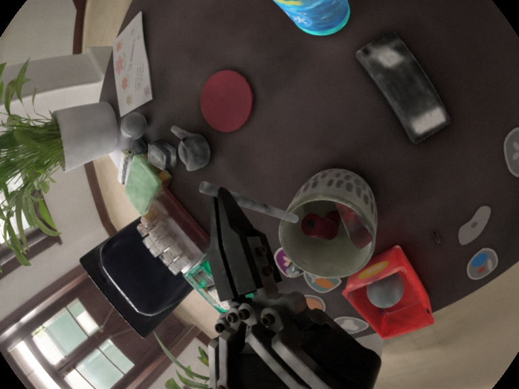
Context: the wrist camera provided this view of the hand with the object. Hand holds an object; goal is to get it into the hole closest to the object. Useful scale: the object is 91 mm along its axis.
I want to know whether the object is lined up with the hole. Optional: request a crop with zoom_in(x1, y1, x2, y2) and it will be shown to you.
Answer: zoom_in(250, 180, 350, 280)
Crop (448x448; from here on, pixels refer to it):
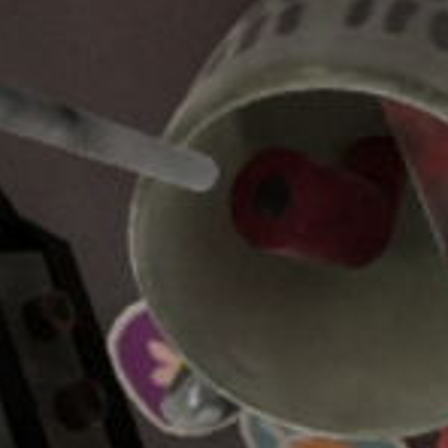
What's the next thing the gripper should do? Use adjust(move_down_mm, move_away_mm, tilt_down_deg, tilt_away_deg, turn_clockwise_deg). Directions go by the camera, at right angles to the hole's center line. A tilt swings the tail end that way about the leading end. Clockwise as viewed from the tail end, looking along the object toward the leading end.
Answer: adjust(0.1, 9.6, 0, 1, 0)
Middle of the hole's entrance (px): [272, 197]
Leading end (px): [205, 174]
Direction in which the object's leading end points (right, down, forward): [0.68, 0.28, 0.67]
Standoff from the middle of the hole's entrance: 40.2 mm
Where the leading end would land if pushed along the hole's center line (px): [306, 208]
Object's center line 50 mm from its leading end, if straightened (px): [15, 110]
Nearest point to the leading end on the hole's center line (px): [167, 163]
